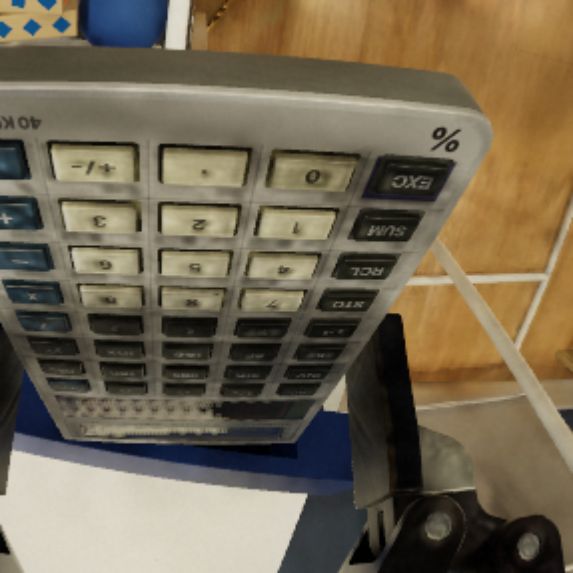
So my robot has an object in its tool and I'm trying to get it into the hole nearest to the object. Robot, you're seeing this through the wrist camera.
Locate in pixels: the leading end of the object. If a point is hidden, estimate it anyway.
(180, 429)

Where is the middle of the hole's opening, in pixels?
(191, 429)

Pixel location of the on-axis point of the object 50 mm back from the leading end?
(184, 368)

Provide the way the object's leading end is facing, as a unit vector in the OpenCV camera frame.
[-0.11, 0.60, 0.80]

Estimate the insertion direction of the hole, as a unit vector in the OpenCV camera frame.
[-0.26, 0.54, 0.80]

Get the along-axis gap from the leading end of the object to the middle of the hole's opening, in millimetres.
5.5 mm

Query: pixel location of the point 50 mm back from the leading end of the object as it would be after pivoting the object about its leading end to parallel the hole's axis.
(219, 380)

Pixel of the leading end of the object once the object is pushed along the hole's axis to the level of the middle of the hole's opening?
(177, 433)

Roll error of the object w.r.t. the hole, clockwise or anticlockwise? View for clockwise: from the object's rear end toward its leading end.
Anticlockwise

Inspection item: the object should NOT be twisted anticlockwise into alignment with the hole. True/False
True

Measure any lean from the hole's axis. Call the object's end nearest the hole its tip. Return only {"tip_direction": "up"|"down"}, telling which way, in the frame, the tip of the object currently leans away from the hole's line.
{"tip_direction": "down"}

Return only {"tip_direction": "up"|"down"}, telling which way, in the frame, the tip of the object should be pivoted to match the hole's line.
{"tip_direction": "up"}

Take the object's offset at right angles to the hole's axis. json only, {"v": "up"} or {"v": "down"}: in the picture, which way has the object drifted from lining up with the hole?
{"v": "down"}

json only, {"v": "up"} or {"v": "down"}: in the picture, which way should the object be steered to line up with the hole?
{"v": "up"}

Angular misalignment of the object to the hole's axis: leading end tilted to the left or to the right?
Right

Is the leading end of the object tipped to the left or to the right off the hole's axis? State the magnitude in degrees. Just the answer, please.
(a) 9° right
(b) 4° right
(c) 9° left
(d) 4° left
a

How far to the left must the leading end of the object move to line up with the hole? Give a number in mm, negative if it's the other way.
-4.4
